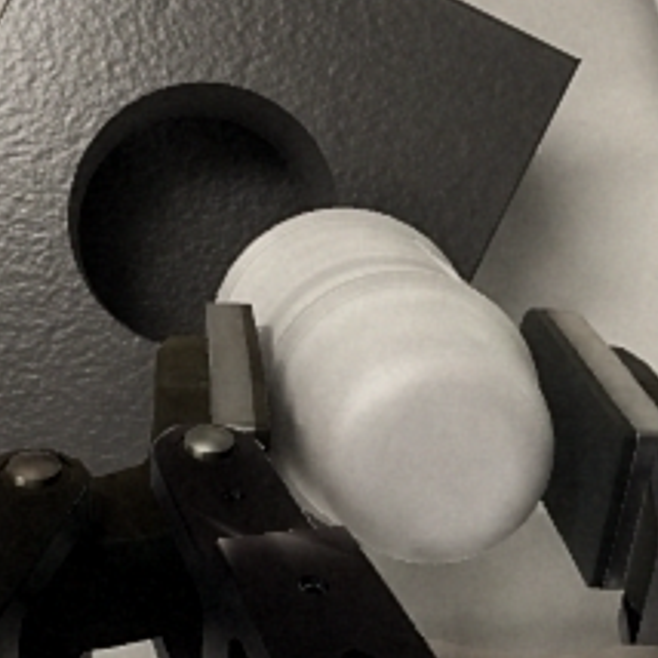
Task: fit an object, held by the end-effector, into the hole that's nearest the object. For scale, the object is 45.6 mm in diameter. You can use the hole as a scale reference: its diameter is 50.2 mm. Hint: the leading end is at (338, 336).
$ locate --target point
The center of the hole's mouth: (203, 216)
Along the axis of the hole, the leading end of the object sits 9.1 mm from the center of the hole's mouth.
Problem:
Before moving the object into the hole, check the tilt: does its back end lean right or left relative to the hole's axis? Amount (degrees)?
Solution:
1° left

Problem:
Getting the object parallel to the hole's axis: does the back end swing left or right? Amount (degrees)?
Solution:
1° right

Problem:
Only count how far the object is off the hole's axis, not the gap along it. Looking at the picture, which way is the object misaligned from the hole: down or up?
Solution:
Down

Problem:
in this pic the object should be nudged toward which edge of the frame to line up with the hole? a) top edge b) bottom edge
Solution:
a

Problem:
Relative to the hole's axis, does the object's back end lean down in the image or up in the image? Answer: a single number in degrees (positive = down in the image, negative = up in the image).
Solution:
11

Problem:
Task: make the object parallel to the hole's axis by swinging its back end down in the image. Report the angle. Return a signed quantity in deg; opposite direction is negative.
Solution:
-11
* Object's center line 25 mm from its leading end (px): (364, 368)
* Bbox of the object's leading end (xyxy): [210, 208, 467, 460]
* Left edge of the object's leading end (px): (209, 336)
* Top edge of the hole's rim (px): (202, 81)
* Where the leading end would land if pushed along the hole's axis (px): (330, 336)
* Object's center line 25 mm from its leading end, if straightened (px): (366, 339)
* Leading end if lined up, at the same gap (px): (205, 212)
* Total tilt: 11°
